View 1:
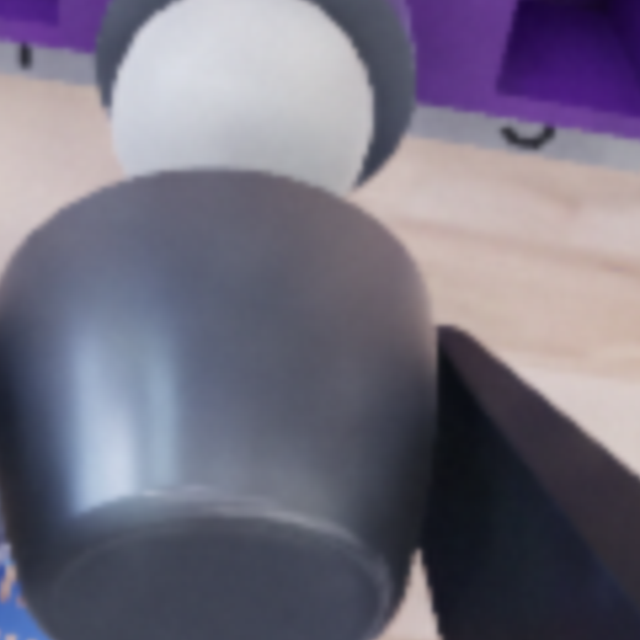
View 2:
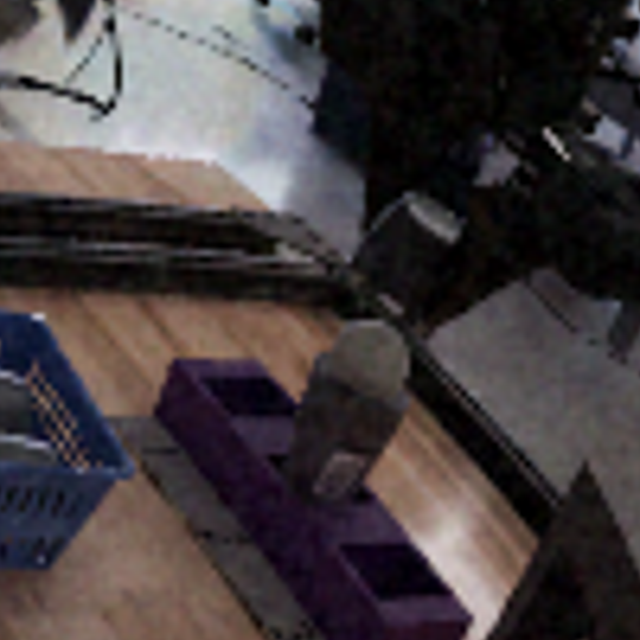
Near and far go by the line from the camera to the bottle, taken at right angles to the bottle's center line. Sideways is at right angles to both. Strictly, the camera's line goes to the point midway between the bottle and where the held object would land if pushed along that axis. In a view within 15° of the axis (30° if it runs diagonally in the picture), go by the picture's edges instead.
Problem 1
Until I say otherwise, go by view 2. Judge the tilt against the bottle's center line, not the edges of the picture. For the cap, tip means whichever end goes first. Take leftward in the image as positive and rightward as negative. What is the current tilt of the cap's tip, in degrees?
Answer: 6.9°
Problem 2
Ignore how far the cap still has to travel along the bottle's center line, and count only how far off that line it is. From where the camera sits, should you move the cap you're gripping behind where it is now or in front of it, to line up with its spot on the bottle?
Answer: Behind
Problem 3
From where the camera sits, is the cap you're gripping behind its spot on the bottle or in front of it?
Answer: In front
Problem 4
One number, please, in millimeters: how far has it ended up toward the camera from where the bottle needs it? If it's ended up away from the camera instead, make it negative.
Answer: +3.4 mm
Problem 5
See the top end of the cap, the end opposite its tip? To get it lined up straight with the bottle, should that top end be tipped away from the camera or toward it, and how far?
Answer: Away from the camera, 5.4 degrees.
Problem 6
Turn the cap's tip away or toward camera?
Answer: toward
